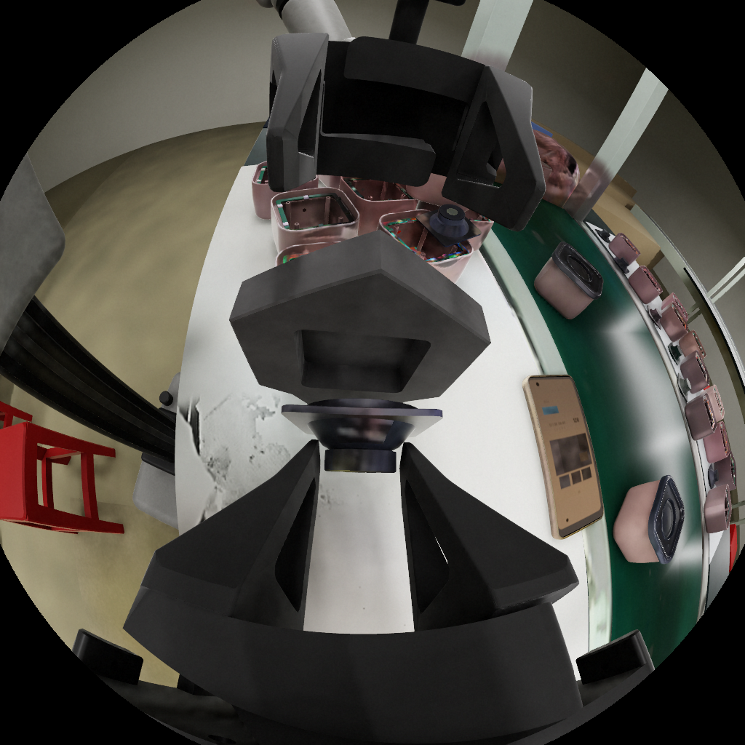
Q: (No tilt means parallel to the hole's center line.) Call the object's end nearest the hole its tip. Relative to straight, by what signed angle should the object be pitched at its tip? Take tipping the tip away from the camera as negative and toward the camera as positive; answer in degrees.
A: -6°
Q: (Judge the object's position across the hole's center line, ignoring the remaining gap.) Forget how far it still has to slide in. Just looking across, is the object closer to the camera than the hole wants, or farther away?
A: closer
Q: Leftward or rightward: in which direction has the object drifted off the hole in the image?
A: Rightward
